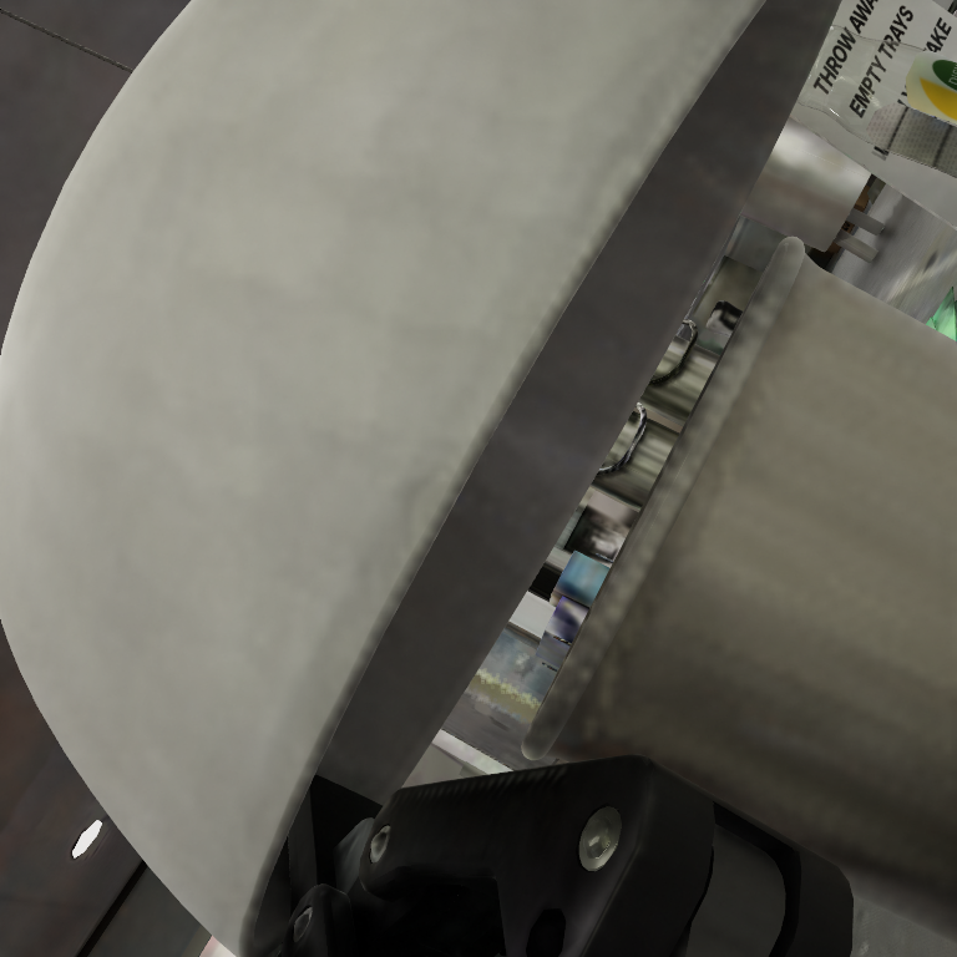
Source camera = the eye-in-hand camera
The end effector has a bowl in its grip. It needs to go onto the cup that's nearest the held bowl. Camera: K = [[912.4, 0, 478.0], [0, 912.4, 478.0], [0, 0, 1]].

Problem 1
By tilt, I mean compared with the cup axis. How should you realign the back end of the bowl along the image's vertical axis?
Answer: Tilt it down
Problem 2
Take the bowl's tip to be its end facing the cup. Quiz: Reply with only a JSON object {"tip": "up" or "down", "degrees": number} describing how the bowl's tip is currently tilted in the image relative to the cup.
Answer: {"tip": "down", "degrees": 3}
